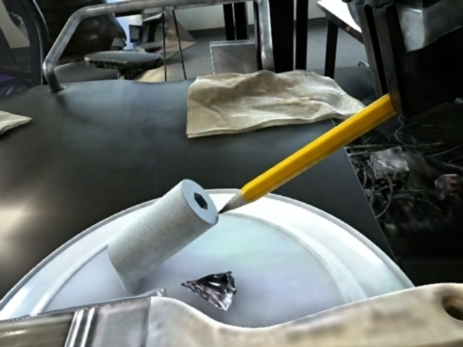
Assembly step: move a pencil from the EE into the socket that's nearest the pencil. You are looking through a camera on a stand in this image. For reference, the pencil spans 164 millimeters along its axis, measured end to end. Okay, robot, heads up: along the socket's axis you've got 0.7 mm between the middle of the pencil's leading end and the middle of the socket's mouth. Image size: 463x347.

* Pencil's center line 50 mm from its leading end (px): (327, 144)
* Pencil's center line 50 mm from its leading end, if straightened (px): (321, 136)
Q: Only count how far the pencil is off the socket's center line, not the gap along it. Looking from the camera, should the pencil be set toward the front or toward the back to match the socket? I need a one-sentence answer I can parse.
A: It should be set toward the front.
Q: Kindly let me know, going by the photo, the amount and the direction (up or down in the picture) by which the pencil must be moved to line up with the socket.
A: Up, 8 mm
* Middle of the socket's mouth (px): (200, 201)
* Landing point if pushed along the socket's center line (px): (217, 214)
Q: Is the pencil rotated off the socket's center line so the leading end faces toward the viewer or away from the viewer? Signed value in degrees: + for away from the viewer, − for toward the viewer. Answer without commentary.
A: -3
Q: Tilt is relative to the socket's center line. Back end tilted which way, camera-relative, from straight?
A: Away from the camera.
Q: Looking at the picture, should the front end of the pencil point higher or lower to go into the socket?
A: lower
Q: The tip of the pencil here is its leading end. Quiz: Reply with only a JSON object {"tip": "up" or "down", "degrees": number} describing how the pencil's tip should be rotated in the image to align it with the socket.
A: {"tip": "down", "degrees": 4}
